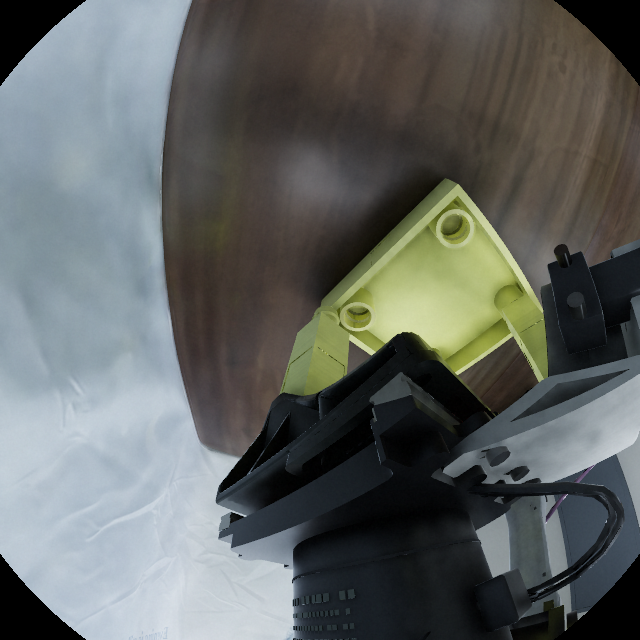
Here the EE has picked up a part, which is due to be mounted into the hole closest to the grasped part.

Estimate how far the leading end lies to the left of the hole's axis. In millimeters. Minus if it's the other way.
28
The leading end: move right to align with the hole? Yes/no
yes
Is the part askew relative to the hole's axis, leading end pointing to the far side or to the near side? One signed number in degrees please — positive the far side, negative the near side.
0.3
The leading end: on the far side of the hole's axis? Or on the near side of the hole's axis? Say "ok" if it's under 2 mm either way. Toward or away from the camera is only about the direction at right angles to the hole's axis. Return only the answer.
near side
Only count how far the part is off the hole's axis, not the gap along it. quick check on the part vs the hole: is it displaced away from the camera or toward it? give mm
toward the camera, 3 mm
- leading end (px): (326, 314)
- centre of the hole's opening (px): (357, 317)
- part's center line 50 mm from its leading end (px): (319, 354)
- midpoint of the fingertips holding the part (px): (306, 403)
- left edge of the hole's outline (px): (343, 316)
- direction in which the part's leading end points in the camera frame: [0.13, -0.59, 0.80]
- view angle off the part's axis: 36.0°
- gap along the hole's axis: 4 mm
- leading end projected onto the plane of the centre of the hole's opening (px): (326, 312)
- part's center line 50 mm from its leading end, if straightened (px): (320, 355)
